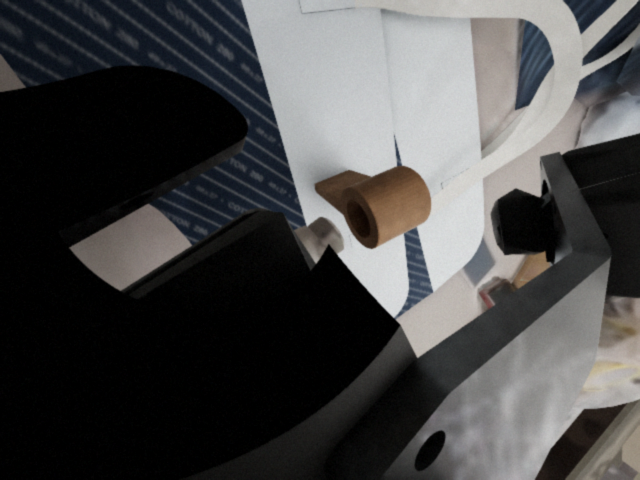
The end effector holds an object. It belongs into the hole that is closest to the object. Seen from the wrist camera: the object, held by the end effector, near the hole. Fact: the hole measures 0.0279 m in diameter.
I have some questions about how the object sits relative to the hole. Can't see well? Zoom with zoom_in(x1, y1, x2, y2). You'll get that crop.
zoom_in(260, 140, 440, 320)
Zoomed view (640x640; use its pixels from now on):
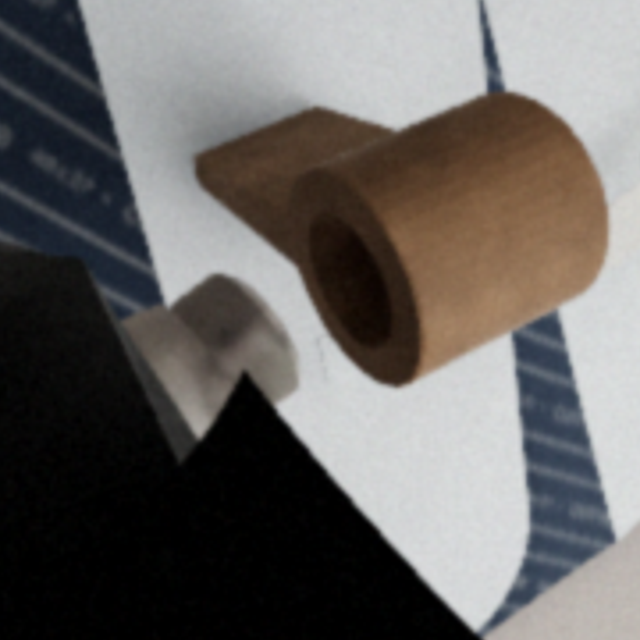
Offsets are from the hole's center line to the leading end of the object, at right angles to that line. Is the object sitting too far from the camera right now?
No
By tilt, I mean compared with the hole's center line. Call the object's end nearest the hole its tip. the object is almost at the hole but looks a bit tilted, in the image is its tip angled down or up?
its tip is angled up.
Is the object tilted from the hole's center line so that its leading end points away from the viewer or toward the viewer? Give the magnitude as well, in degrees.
away, 1.2°
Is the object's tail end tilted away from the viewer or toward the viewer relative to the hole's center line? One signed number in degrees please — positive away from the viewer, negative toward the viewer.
-1.2
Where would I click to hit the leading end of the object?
(262, 326)
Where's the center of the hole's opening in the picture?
(347, 282)
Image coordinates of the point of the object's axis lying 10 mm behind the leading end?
(212, 362)
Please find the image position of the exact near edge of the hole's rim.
(378, 267)
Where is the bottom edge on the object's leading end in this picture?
(301, 382)
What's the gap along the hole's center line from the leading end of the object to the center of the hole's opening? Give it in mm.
24 mm
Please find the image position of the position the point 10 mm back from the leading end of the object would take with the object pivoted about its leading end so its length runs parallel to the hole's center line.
(206, 353)
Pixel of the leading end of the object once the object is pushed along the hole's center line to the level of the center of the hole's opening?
(390, 266)
